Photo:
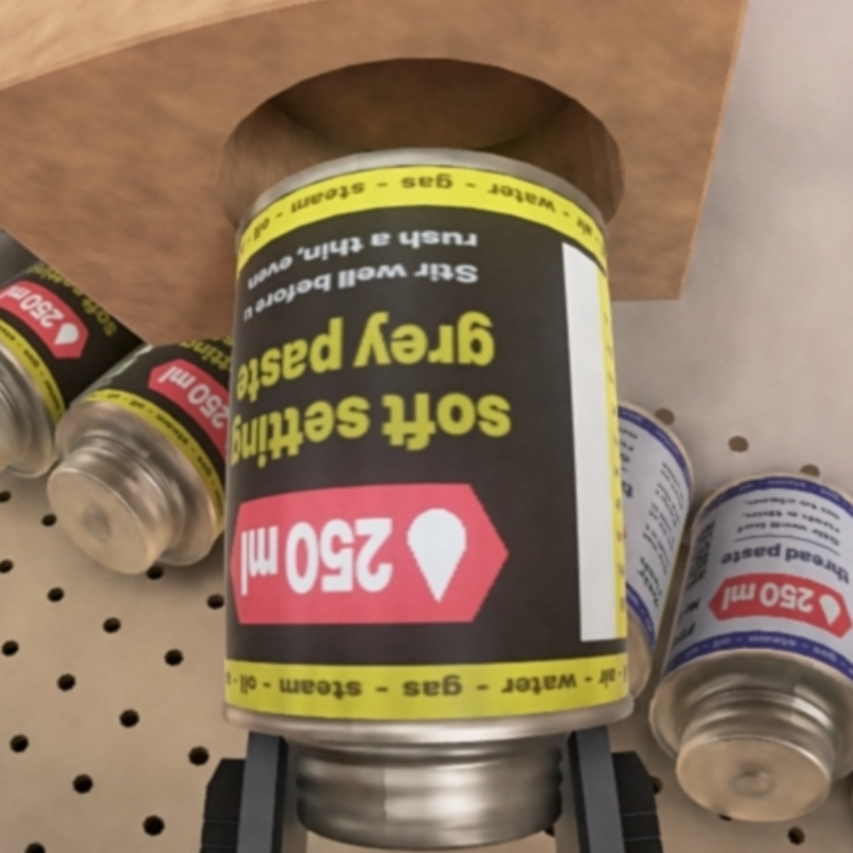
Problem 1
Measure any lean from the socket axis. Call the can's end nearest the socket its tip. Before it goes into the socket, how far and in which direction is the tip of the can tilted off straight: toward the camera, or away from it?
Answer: 3° toward the camera

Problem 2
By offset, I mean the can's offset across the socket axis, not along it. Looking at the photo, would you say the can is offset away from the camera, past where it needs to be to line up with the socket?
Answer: Yes

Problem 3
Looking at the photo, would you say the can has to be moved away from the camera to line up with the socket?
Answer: No

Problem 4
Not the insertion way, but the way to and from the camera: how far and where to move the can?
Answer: 9 mm closer to the camera
